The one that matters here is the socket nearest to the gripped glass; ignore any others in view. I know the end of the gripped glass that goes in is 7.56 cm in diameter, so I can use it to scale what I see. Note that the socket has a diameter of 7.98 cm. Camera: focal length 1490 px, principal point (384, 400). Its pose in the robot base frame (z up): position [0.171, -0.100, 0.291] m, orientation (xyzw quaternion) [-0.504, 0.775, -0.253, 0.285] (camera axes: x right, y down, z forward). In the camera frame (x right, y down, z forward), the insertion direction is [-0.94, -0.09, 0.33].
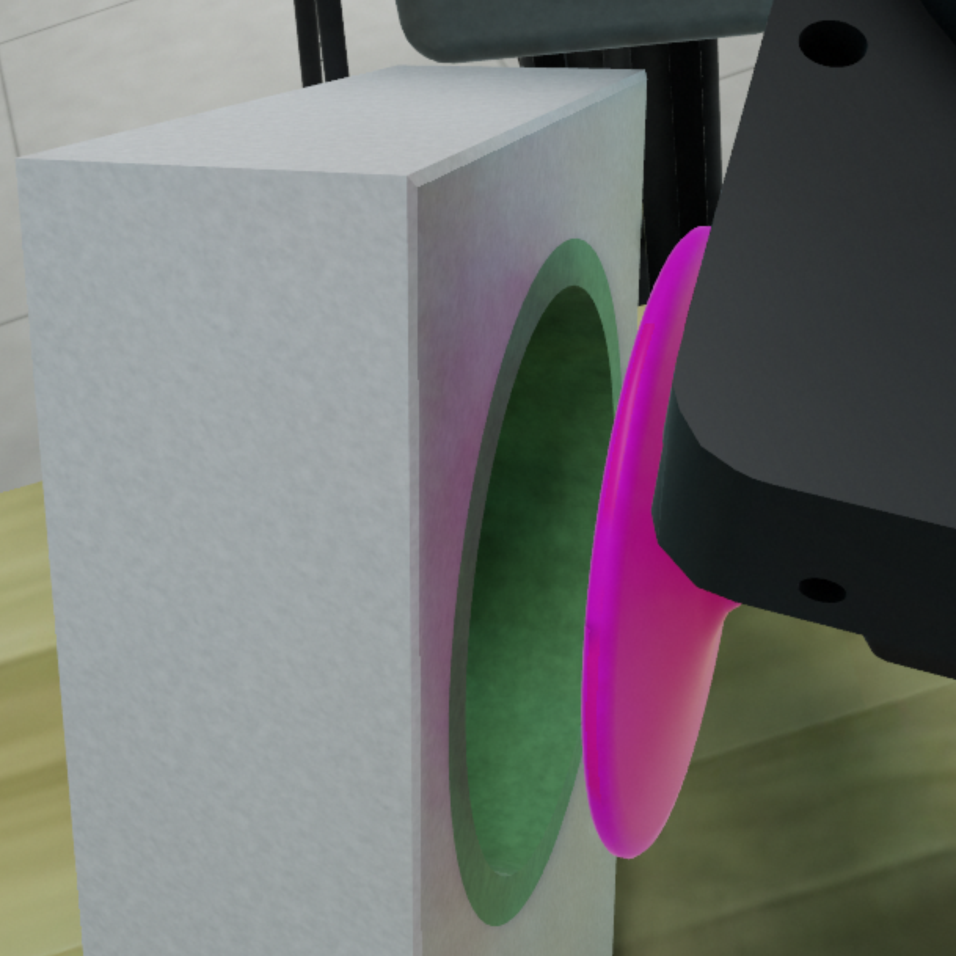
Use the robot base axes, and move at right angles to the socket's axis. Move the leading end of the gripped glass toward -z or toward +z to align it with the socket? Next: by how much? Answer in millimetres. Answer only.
19.6 mm -z

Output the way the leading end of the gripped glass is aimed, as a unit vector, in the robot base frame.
[0.64, 0.77, -0.02]

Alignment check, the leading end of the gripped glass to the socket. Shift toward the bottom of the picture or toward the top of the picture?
down

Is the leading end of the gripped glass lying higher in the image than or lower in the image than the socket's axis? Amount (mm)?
6.8 mm higher

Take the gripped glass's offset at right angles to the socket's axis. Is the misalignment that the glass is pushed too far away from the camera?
No

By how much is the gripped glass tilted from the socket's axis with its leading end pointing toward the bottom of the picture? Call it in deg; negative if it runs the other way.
-1

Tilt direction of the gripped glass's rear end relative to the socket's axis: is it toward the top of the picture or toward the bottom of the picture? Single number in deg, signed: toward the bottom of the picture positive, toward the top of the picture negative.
1

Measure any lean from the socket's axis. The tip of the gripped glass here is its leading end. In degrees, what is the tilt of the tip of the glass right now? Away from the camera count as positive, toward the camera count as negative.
+3°

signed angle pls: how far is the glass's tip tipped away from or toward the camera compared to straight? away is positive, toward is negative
+3°

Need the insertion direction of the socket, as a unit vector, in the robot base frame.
[0.60, 0.80, 0.00]

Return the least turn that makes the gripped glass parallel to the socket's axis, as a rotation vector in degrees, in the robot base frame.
[1, -1, 3]

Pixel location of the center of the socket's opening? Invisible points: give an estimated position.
(552, 576)

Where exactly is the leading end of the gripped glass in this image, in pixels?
(666, 537)

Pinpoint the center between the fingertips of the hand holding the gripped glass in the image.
(938, 620)

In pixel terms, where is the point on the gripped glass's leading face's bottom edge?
(623, 851)

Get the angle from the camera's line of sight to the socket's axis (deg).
78

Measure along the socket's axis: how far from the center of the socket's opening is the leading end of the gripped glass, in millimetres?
17.7 mm

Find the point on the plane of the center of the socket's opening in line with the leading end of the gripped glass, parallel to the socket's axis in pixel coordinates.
(525, 520)

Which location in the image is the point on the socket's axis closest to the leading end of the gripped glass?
(681, 594)

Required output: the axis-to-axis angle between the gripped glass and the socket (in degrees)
3
